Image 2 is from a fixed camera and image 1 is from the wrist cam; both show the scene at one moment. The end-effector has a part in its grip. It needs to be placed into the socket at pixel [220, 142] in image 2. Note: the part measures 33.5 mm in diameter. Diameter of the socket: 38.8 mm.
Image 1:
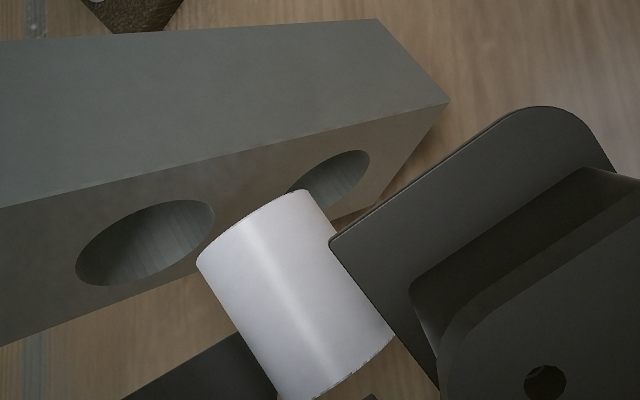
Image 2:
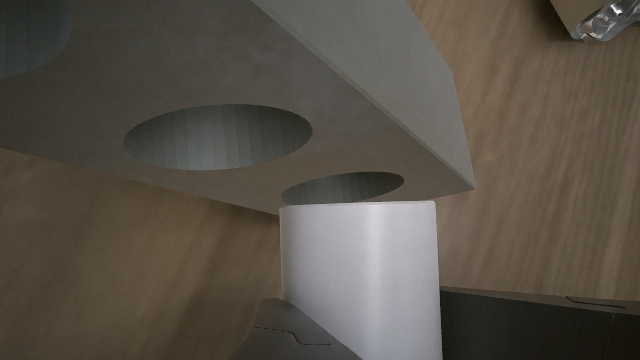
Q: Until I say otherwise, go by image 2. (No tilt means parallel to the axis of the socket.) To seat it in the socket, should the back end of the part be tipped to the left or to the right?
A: right
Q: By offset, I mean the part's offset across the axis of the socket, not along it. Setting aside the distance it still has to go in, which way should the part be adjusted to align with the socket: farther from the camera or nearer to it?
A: Nearer
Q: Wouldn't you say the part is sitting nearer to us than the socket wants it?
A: No
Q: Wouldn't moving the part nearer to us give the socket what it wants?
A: Yes
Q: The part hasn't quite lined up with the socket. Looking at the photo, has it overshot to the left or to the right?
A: It has overshot to the right.
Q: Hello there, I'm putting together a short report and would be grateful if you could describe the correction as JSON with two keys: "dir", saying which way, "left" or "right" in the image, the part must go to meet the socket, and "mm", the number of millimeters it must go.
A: {"dir": "left", "mm": 27.2}
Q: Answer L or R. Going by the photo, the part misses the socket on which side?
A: R
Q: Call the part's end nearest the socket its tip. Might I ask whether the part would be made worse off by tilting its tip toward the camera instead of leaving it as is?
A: Yes
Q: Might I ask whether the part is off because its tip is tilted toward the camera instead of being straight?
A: Yes
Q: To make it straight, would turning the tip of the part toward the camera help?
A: No
